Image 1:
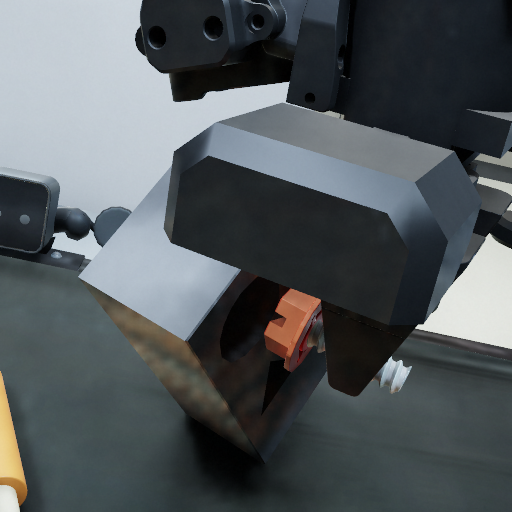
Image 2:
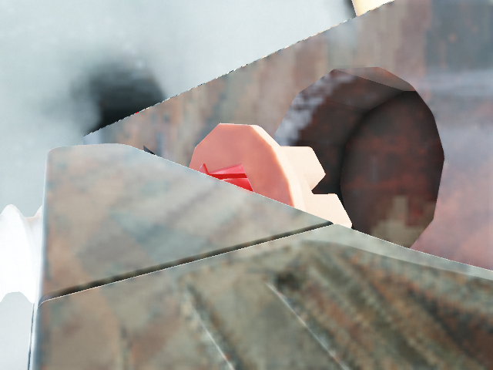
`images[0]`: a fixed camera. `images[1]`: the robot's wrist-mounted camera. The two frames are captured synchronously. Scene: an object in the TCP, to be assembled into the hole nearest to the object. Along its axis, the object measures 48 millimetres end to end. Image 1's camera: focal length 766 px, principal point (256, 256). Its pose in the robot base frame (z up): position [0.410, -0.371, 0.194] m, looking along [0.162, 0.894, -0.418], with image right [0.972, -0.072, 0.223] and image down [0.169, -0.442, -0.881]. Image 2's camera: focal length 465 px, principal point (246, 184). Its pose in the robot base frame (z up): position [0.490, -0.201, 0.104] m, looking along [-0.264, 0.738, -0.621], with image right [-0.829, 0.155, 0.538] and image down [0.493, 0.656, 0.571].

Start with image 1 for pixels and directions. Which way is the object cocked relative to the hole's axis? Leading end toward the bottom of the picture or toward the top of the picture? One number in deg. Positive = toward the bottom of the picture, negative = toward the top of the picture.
-1
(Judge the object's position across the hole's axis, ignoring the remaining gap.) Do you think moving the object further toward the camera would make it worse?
No
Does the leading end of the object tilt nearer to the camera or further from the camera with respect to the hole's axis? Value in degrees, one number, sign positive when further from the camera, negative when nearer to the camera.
-9
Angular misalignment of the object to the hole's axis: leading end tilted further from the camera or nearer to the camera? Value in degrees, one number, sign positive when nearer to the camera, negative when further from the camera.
9
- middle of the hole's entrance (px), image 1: (250, 317)
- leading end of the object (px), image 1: (281, 313)
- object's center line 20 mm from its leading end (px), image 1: (331, 340)
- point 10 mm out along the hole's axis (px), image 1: (274, 330)
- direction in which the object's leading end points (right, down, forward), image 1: [-0.84, -0.45, 0.28]
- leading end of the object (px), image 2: (293, 226)
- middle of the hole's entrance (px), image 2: (341, 171)
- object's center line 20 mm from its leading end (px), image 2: (183, 237)
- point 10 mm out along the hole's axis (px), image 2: (301, 168)
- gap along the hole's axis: 6.0 mm
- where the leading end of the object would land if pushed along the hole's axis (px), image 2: (316, 225)
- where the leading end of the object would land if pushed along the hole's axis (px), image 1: (268, 305)
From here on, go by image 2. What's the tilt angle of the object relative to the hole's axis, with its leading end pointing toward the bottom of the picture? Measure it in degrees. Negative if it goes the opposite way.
-3
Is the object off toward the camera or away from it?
away
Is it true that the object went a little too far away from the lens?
Yes
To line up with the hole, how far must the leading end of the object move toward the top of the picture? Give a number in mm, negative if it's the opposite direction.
9.3
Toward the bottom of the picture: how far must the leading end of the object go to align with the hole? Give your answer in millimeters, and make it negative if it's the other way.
-9.3
